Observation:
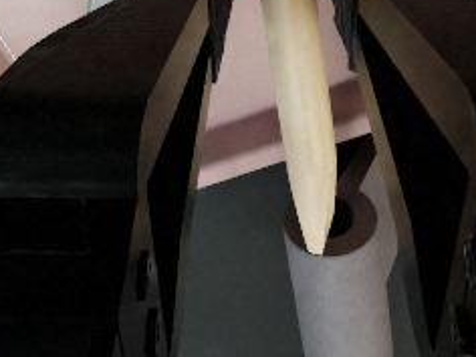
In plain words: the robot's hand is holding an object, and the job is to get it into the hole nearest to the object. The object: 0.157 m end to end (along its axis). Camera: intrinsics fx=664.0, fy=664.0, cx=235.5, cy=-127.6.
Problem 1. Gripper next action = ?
Swing the object's back end 3.2° further from the camera, pivoting on its leading end. Shift the object 2.6 mm to the right and 8.4 mm further from the camera. Then push it straight in.
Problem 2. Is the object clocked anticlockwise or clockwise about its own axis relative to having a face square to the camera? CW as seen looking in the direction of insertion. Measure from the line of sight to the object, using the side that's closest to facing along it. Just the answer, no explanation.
Clockwise
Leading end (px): (321, 233)
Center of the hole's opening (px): (329, 217)
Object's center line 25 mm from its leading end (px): (310, 155)
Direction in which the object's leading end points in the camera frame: [0.15, 0.93, 0.34]
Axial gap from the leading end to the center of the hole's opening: 3.7 mm
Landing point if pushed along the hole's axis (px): (323, 244)
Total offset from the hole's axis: 8.8 mm
